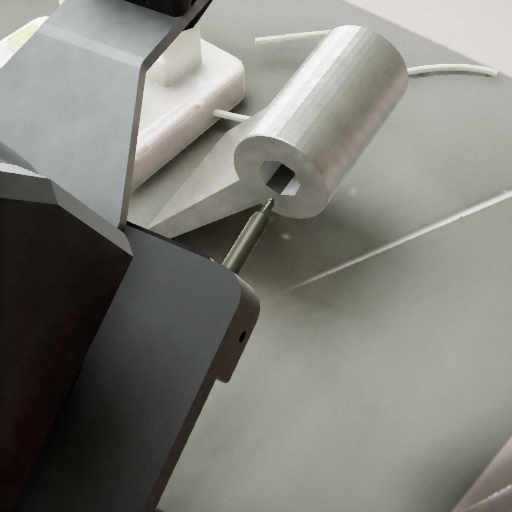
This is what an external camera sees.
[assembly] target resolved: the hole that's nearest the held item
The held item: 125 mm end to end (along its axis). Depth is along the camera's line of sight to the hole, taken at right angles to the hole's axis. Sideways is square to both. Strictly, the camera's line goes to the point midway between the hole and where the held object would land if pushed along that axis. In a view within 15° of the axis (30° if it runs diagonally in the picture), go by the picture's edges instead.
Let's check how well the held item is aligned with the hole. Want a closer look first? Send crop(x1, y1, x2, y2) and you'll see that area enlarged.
crop(160, 120, 340, 300)
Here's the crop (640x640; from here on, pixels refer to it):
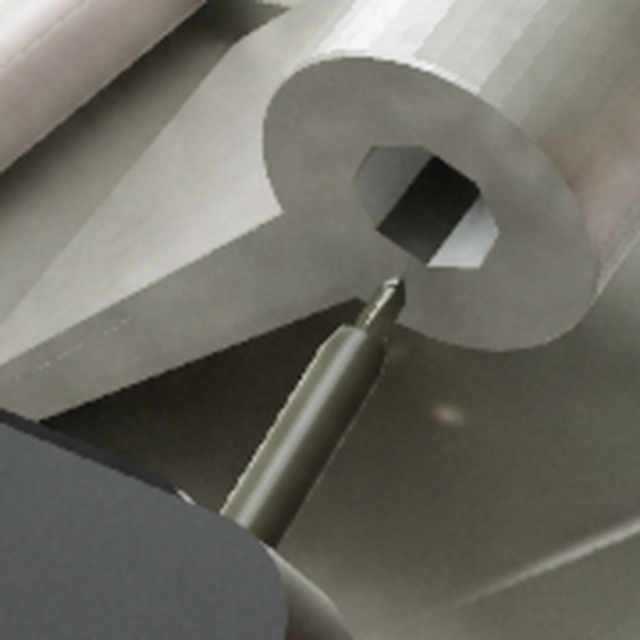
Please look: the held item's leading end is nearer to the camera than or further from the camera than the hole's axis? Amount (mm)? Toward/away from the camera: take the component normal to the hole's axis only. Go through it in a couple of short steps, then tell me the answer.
Leading end at (407, 269), hole at (425, 207)
Gap along the axis ≈ 0.3 mm
Pushed straight in, it lands at (409, 266)
Its miss has a component of 57.3 px further from the camera
Scale that way ≈ 7.32 px/mm
Offset = 57.3 / 7.32 = 7.8 mm
So: further, 7.8 mm
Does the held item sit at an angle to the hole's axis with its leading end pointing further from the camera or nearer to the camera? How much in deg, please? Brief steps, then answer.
Leading end at (407, 269)
20 mm back along its center line: (293, 457)
If it were straight, that would be at (290, 425)
The difference has a component of 28.8 px further from the camera
At about 6.87 px/mm, that's 28.8 / 6.87 = 4.2 mm
Its tail end leans asin(4.2 / 20) = 12° that way, so its leading end points nearer to the camera
So: nearer, 12 degrees
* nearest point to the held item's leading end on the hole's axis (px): (423, 209)
